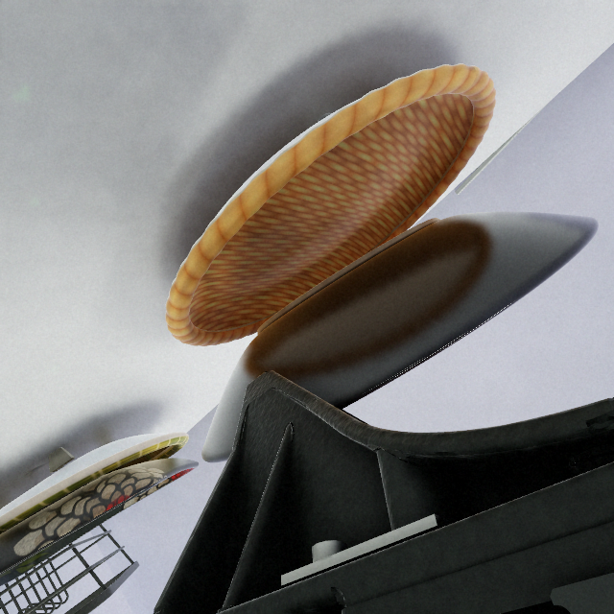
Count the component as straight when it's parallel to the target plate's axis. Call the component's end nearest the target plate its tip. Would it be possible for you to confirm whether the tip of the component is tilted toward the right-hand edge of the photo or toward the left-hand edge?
It is tilted toward the right-hand edge.

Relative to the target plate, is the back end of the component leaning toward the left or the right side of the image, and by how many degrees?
Toward the left side, 5 degrees

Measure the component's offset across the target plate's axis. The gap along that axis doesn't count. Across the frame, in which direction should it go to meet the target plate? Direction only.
right

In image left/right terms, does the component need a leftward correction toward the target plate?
No

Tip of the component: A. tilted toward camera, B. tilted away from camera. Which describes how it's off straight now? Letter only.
A

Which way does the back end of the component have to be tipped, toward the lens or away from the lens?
Toward the lens

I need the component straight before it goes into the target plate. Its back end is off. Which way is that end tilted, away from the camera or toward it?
Away from the camera.

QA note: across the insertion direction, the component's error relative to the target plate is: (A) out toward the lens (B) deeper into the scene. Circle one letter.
B

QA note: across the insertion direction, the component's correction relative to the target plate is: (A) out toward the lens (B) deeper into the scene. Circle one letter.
A
